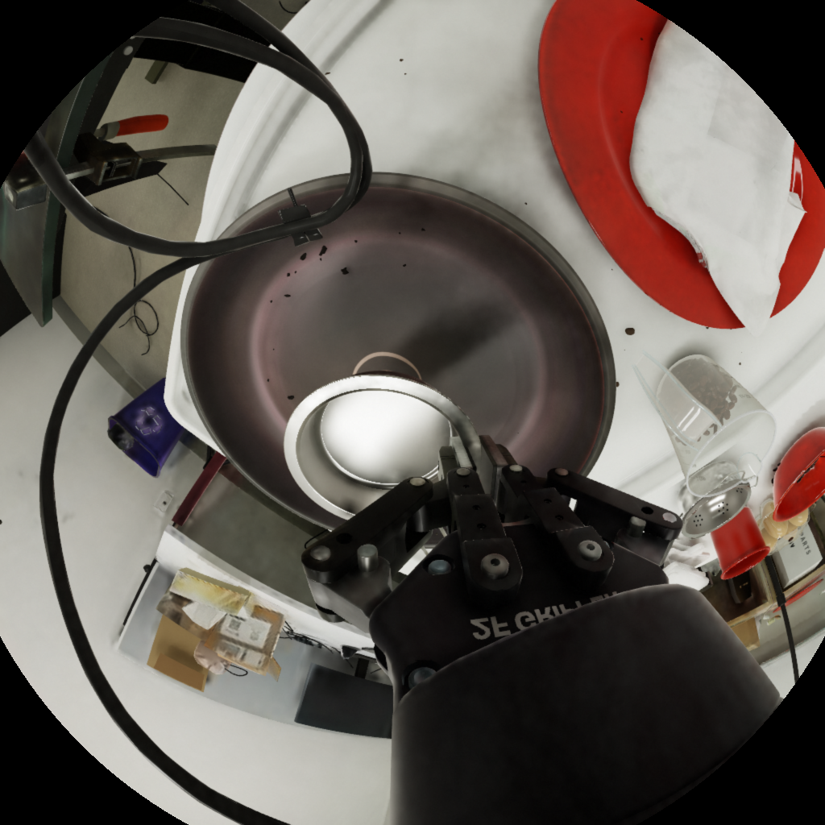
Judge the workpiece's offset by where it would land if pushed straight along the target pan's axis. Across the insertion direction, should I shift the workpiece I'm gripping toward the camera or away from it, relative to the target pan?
I should shift it away from the camera.
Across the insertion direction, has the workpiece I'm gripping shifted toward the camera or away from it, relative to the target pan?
It has shifted toward the camera.
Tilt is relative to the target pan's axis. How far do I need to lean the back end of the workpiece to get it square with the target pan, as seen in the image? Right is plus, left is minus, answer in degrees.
-5°
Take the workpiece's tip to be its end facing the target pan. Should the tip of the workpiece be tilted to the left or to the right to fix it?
The tip should be tilted to the right.
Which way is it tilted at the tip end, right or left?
left
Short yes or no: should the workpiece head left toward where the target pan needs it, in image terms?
Yes
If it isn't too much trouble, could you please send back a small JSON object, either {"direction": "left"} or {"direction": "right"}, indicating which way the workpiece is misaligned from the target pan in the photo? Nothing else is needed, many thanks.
{"direction": "right"}
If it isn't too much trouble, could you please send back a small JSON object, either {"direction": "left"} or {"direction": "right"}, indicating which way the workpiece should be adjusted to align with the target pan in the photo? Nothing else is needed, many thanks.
{"direction": "left"}
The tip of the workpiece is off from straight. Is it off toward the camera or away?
away
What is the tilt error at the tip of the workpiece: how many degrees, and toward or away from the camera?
9° away from the camera
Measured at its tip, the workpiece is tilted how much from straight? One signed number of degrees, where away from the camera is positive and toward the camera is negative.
+9°
